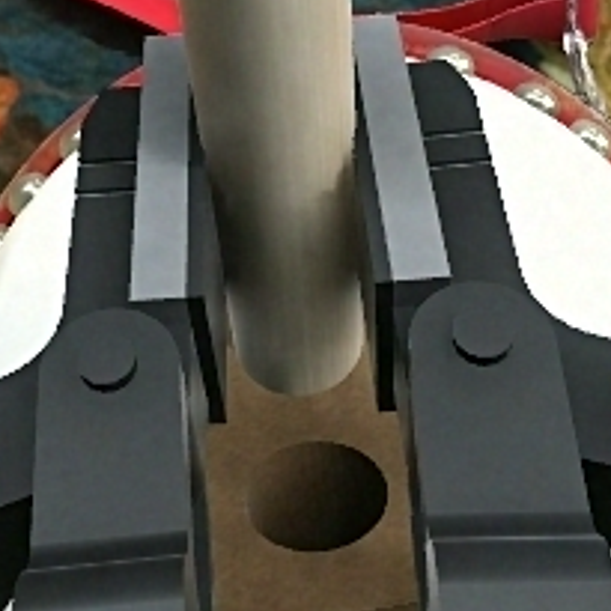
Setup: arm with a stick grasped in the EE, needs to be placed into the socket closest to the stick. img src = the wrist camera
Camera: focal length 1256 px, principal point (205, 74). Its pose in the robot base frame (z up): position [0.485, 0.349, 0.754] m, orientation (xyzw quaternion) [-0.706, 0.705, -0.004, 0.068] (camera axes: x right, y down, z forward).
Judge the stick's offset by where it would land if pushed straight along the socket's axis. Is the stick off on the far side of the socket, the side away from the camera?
No
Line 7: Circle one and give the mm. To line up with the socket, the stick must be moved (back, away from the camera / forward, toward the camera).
Back, away from the camera, 0.8 mm
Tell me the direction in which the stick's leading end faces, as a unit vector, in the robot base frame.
[-0.68, -0.05, -0.73]
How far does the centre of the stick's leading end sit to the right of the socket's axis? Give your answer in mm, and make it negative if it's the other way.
0.2
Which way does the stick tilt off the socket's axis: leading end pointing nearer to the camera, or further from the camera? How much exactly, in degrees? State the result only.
further, 13.6°
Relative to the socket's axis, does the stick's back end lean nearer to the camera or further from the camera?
nearer
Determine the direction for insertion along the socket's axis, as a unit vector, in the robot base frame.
[-0.83, -0.08, -0.55]
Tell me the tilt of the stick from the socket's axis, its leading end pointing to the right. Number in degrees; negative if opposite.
-0.8
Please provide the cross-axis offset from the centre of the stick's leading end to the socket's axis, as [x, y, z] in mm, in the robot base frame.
[0.4, 0.3, -0.7]
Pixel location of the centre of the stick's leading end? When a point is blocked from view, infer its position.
(298, 347)
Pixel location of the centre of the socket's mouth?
(315, 493)
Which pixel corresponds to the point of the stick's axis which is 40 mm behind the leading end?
(274, 99)
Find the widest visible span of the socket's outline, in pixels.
145 px
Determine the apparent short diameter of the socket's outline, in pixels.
110 px
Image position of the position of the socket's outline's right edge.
(387, 486)
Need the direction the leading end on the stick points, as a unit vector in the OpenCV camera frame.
[0.11, 0.75, 0.65]
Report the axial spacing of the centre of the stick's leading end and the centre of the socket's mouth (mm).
24.6 mm
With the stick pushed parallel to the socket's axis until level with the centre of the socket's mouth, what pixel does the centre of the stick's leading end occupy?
(317, 498)
